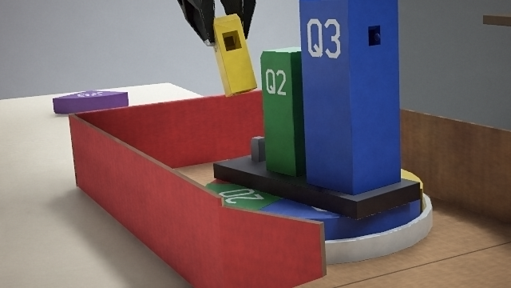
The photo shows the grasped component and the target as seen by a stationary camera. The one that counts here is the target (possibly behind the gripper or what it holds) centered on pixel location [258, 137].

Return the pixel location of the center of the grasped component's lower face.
(241, 92)

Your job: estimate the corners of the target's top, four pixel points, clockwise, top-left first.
(250, 137), (259, 135), (266, 137), (257, 139)

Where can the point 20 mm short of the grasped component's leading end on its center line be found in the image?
(231, 54)

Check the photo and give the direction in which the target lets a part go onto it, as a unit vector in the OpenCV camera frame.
[0.06, 0.98, 0.21]

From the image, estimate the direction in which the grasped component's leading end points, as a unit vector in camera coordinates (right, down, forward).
[0.25, 0.97, -0.01]

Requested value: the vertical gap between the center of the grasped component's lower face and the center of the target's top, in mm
23.8

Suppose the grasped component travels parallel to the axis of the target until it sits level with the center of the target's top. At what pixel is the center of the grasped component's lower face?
(244, 138)

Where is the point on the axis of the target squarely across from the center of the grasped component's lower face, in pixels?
(256, 91)

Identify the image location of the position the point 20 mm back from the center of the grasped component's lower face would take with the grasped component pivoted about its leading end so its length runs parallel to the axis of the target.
(239, 53)

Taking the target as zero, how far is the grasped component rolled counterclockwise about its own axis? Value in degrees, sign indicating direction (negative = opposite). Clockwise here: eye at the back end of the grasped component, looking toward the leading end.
-22

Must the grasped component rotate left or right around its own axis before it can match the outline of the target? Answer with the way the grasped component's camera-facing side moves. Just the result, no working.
right

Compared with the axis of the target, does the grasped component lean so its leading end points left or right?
right

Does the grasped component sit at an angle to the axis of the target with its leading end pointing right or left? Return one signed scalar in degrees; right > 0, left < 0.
+11

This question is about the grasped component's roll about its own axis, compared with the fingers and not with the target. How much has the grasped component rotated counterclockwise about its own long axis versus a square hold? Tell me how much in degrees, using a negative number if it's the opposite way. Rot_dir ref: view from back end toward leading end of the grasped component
-13

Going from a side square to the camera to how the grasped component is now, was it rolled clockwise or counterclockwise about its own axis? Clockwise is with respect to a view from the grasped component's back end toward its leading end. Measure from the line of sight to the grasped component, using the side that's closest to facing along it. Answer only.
counterclockwise

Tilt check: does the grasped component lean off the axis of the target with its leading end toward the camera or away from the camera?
toward

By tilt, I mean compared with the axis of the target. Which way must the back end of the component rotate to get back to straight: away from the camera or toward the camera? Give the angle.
Toward the camera, 13°

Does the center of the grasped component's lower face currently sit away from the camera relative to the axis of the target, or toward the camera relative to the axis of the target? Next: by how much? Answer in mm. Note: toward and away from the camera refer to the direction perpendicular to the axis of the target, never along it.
Unclear from this view: probably between 6.0 mm toward and 5.0 mm away. A closer look or another angle would help.
